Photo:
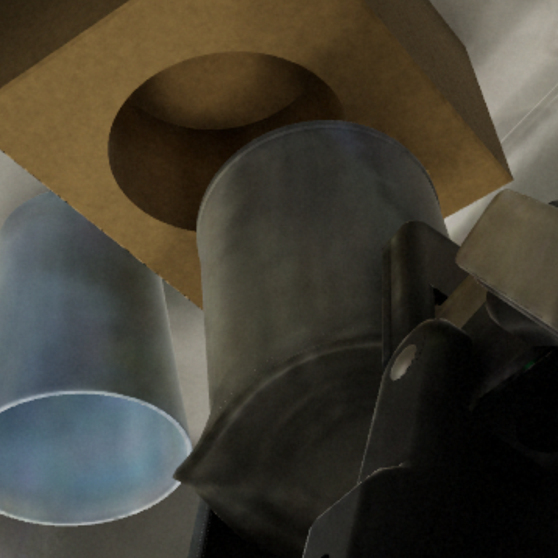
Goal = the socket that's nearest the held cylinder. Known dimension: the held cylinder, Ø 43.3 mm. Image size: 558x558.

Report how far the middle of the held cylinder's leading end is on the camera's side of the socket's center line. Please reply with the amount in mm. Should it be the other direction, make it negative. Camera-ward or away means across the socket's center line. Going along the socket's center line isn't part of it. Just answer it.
-1.5

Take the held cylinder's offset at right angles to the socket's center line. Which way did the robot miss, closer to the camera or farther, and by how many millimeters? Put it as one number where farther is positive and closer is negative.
+1.5 mm

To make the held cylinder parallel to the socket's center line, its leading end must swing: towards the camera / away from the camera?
Towards

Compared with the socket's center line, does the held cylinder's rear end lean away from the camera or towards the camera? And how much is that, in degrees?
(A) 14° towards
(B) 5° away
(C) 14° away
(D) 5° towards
A

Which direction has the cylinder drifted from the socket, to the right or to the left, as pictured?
It has drifted to the right.
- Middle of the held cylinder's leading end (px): [318, 228]
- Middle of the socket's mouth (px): [230, 148]
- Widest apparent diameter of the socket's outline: 242 px
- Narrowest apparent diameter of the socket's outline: 180 px
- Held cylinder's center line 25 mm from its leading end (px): [335, 310]
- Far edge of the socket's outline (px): [245, 231]
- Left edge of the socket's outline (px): [110, 167]
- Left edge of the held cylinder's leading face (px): [198, 247]
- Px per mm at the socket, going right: 5.3
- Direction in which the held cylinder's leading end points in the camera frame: [-0.10, -0.49, 0.86]
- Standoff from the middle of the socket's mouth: 23.0 mm
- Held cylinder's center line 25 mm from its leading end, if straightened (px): [339, 337]
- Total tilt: 14°
